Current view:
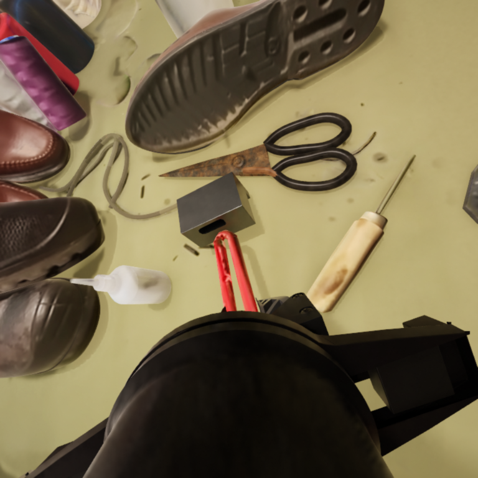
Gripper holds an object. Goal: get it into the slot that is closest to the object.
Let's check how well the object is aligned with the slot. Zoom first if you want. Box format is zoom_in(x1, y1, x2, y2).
zoom_in(130, 210, 270, 350)
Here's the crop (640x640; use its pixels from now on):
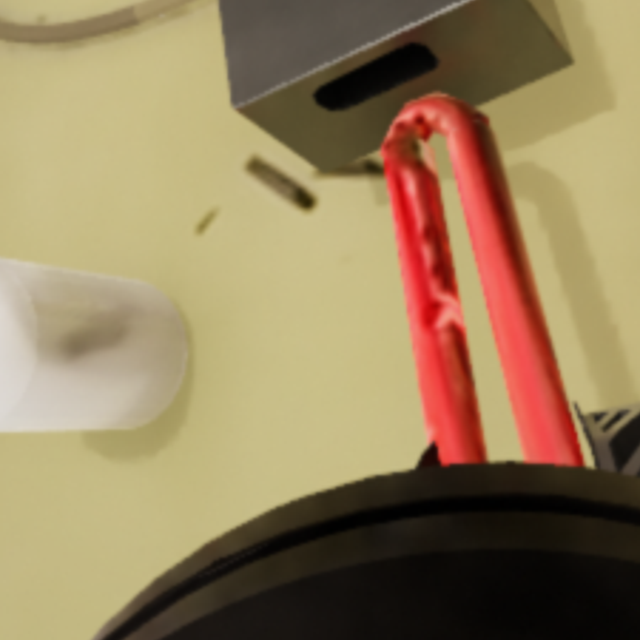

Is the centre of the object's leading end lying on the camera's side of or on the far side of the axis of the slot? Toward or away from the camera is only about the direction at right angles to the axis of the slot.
Far side

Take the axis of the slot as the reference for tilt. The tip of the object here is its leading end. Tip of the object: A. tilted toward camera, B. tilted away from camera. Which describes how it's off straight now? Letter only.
A

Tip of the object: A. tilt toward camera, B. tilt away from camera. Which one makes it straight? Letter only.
B

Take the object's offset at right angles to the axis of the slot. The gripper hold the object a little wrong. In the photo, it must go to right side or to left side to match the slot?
Left side

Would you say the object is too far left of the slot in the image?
No

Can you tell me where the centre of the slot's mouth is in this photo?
(373, 78)

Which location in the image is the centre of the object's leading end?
(425, 98)

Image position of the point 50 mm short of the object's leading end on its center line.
(476, 353)

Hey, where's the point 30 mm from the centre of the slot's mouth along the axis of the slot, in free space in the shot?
(403, 220)

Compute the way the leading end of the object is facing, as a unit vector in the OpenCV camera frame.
[-0.20, -0.87, 0.45]

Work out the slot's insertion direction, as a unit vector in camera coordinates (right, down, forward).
[-0.22, -0.83, 0.51]

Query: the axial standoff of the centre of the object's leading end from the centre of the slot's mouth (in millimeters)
3.2 mm

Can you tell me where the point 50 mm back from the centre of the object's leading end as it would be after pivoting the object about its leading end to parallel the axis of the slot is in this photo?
(482, 345)

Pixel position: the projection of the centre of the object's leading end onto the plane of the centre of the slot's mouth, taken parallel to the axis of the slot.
(421, 84)

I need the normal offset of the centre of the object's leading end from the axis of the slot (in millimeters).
10.0 mm
